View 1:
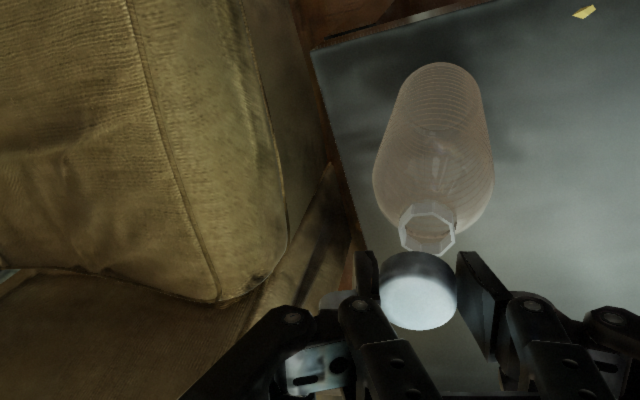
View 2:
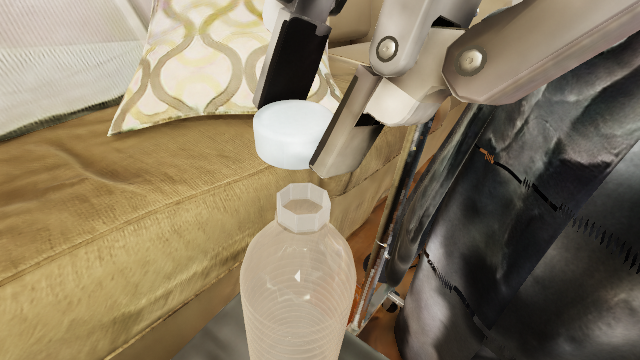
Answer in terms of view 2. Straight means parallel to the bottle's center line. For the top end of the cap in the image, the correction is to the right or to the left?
right
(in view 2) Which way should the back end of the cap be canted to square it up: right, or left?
It should be canted right.
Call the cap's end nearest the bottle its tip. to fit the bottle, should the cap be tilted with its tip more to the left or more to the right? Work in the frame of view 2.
left
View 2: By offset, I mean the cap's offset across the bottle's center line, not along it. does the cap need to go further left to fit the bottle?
no
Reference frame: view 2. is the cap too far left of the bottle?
yes
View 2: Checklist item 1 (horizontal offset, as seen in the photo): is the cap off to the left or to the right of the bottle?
Left
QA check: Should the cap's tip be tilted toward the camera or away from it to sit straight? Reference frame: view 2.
The tip should be tilted 3° toward the camera.
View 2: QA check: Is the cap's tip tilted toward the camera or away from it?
The tip is tilted 3° away from the camera.
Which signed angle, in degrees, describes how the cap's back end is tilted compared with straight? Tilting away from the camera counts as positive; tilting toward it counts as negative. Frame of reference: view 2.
-3°
